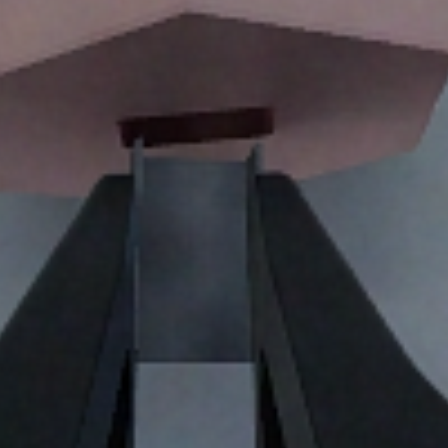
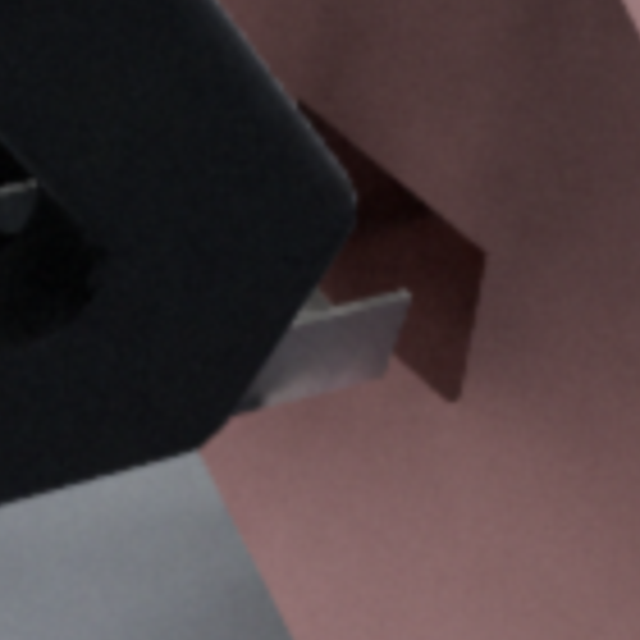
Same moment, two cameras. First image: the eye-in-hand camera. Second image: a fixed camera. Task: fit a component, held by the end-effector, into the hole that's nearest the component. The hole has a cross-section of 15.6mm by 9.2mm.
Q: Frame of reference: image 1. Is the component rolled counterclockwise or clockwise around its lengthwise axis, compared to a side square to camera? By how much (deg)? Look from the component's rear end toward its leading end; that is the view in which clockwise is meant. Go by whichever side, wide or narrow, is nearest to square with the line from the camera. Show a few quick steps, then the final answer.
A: Across its leading end, its midline runs from (132, 148) to (255, 153)
Square to the camera, that would run from (132, 152) to (256, 149)
So it's rolled about 10° clockwise
=> 10° clockwise

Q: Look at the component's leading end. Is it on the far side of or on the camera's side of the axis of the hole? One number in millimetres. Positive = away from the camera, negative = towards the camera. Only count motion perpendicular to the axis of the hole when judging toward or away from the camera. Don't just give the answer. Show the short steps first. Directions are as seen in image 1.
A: Image 1: leading end at (194, 150), hole at (197, 128)
Image 2: leading end at (332, 255), hole at (376, 252)
Let g be the gap along the axis, d the offset away from image 1's camera, and s the offset to the right in image 1
s ≈ -0.5 mm
In image 1 it looks 2.2 mm out along the axis: 0.94 g + 0.33 d = 2.2
In image 2 it looks -0.5 mm across the axis (down is positive): 0.76 d + 0.65 s = -0.5
Solving: g = 2.4 mm, d = -0.2 mm
=> -0.2

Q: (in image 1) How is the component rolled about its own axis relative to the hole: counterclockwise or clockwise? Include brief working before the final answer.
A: Across its leading end, its midline runs from (132, 148) to (255, 153)
Matched to the hole, that would run from (132, 152) to (257, 148)
So it's rolled about 11° clockwise
=> Clockwise

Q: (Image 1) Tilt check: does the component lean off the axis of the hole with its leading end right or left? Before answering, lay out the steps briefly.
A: Leading end at (194, 150)
10 mm back along its center line: (195, 252)
If it were straight, that would be at (202, 252)
The difference has a component of 6.7 px left
At about 10.55 px/mm, that's 6.7 / 10.55 = 0.6 mm
Its rear end leans asin(0.6 / 10) = 3° that way, so its leading end points right
=> Right
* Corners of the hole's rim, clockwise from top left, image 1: (116, 119), (276, 105), (273, 136), (124, 149)
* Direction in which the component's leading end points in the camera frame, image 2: [0.85, -0.27, 0.45]
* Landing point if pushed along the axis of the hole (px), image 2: (371, 243)
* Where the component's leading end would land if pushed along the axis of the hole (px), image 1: (192, 127)

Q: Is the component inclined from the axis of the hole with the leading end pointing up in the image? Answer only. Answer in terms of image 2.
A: No
